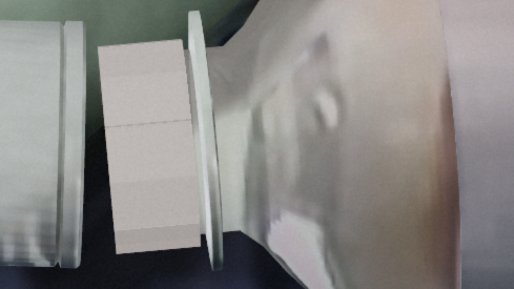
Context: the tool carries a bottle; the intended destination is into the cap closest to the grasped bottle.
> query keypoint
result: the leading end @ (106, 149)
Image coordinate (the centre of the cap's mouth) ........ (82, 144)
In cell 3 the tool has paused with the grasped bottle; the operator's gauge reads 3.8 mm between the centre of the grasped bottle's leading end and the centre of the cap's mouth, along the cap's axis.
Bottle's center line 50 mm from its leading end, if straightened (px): (424, 156)
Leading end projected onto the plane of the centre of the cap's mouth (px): (82, 148)
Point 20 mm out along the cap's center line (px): (209, 146)
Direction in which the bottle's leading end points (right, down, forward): [-1.00, 0.09, 0.00]
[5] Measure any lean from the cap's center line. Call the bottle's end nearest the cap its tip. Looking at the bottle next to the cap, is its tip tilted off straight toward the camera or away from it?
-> Its tip is tilted off away from the camera.
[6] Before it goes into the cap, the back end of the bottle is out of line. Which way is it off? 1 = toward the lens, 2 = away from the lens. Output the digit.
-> 1
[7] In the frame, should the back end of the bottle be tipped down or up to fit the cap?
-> down
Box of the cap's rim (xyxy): [79, 35, 85, 253]
